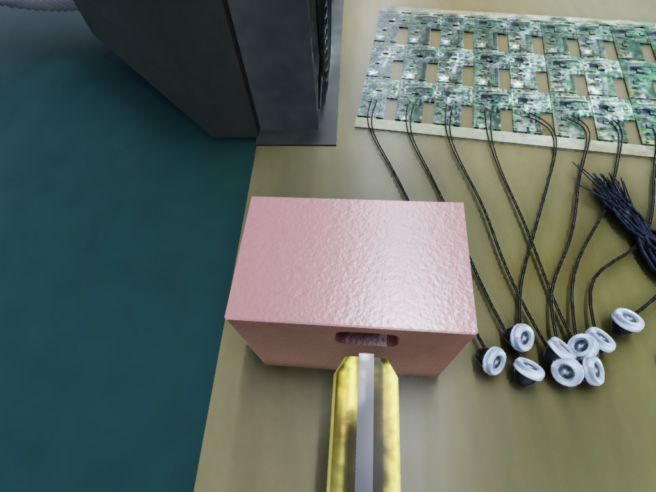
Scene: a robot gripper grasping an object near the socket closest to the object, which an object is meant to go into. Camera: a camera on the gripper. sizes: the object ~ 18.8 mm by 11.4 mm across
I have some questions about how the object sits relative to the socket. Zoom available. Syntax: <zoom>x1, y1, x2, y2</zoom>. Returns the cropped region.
<zoom>230, 232, 490, 492</zoom>
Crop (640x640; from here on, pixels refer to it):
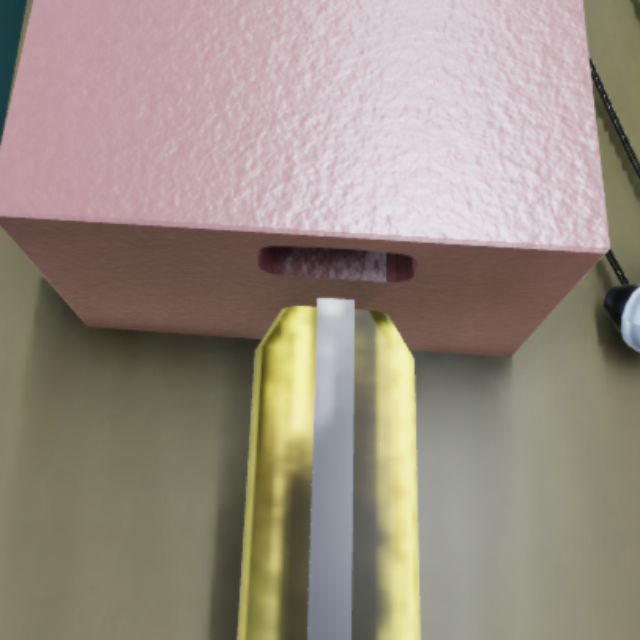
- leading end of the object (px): [334, 311]
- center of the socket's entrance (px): [336, 264]
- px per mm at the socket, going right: 7.3
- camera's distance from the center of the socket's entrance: 13.5 cm
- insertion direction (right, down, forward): [0.08, -0.87, 0.49]
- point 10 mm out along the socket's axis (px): [333, 338]
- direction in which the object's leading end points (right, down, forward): [0.07, -0.86, 0.51]
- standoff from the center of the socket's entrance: 9.0 mm
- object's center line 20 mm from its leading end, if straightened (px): [328, 489]
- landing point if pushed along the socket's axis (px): [336, 241]
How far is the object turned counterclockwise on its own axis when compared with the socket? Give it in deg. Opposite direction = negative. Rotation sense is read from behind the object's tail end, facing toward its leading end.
0
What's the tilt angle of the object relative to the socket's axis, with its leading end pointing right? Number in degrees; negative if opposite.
-1
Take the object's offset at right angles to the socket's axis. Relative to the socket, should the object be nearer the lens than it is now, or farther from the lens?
Farther
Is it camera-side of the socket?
Yes.
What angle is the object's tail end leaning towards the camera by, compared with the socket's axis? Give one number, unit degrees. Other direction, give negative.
1
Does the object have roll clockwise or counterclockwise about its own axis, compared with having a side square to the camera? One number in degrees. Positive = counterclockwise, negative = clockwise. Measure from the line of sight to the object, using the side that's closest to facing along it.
-2
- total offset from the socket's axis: 10.2 mm
